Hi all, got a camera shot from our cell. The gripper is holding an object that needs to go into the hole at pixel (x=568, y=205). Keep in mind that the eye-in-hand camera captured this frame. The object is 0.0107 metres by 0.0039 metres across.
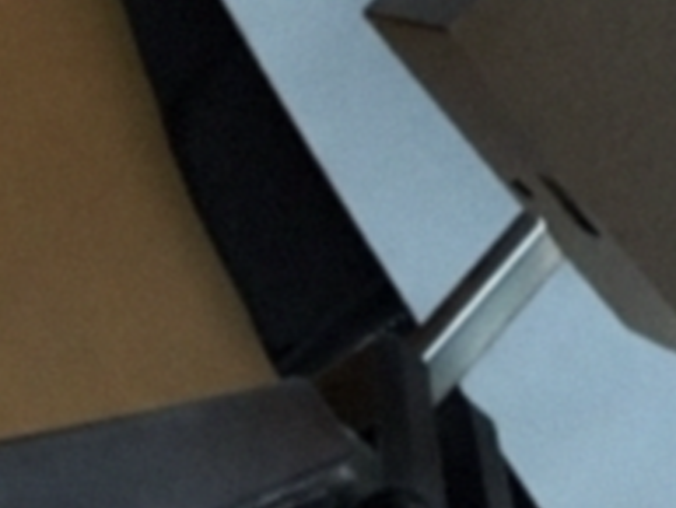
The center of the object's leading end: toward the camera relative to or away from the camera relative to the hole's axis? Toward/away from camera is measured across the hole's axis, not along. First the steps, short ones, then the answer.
Leading end at [547, 231], hole at [568, 205]
Gap along the axis ≈ 5.8 mm
Pushed straight in, it lands at [575, 200]
Its miss has a component of 8.4 px toward the camera
Scale that way ≈ 1.76 px/mm
Offset = 8.4 / 1.76 = 4.8 mm
So: toward
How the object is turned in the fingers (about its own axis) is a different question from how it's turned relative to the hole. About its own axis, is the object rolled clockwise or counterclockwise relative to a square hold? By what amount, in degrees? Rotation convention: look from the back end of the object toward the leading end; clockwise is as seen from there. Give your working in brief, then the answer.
Across its leading end, its midline runs from [537, 225] to [557, 237]
Square in the fingers, that would run from [540, 229] to [554, 233]
So it's rolled about 26° clockwise
So: clockwise, 26°
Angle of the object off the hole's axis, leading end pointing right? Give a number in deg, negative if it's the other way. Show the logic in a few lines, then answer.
Leading end at [547, 231]
20 mm back along its center line: [451, 341]
If it were straight, that would be at [447, 338]
The difference has a component of 4.2 px right
At about 7.55 px/mm, that's 4.2 / 7.55 = 0.6 mm
Its back end leans asin(0.6 / 20) = 2° that way, so its leading end points left
So: -2
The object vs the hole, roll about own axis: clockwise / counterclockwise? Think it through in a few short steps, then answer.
Across its leading end, its midline runs from [537, 225] to [557, 237]
Matched to the hole, that would run from [539, 228] to [554, 234]
So it's rolled about 21° clockwise
So: clockwise
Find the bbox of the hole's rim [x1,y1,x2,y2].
[533, 171, 604, 239]
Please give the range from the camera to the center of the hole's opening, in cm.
19.5 cm
